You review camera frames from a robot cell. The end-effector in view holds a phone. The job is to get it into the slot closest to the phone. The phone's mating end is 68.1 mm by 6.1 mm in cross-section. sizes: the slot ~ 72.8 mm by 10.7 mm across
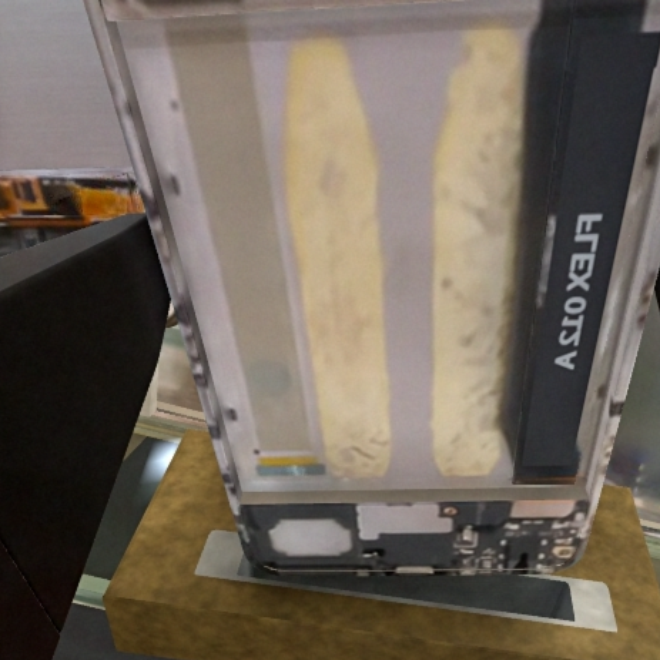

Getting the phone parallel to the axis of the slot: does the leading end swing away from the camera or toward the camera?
toward

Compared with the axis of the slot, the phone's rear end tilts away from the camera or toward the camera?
toward

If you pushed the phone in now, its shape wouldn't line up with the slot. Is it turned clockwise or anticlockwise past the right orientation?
It's turned anticlockwise past it.

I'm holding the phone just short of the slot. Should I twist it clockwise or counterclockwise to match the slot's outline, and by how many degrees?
Clockwise, 4 degrees.

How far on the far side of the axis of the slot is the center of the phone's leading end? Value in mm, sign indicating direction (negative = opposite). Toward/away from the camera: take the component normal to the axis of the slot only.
-1.8

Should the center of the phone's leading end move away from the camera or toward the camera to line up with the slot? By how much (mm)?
1.8 mm away

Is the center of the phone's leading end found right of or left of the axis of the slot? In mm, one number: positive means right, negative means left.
0.4
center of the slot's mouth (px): (406, 578)
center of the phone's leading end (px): (411, 565)
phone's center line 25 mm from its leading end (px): (409, 480)
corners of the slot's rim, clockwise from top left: (248, 538), (568, 581), (575, 621), (236, 575)
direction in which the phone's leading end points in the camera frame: [0.06, 0.73, 0.68]
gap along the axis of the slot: 6.8 mm
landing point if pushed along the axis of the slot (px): (407, 585)
